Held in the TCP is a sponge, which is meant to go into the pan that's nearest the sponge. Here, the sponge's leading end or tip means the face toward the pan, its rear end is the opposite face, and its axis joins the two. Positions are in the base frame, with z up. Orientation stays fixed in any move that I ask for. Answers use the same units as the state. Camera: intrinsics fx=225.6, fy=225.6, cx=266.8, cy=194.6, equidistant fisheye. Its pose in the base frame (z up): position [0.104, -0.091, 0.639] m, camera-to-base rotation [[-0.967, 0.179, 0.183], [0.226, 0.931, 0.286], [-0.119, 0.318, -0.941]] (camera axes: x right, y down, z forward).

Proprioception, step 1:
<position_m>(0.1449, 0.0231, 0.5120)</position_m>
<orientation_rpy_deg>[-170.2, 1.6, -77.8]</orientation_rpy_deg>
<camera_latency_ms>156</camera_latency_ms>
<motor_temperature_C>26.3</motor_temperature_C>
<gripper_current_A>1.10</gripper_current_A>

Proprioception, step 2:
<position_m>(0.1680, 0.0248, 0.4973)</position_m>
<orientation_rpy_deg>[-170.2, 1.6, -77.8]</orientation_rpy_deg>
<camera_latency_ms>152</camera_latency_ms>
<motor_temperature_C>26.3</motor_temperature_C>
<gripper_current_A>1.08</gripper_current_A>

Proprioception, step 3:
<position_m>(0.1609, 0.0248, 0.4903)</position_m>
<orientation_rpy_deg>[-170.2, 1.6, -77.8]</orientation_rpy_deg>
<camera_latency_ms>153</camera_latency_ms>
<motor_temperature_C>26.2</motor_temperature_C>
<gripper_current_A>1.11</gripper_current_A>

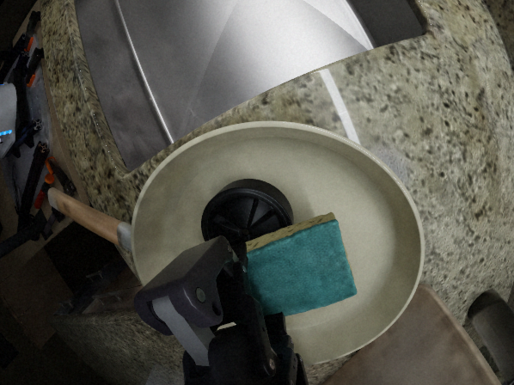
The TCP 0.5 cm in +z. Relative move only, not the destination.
(0.0000, 0.0000, 0.0050)
